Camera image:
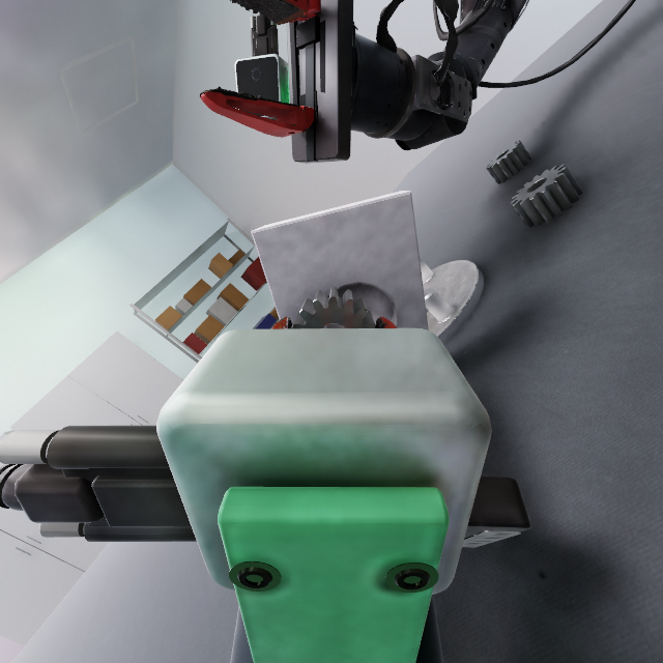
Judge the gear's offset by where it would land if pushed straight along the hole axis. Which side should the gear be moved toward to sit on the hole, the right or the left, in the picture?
right
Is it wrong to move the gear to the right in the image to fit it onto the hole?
No
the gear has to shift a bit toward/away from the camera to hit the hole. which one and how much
away, 1.0 mm
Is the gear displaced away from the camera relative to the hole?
No
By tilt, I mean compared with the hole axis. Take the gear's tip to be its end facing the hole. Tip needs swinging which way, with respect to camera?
Toward the camera.
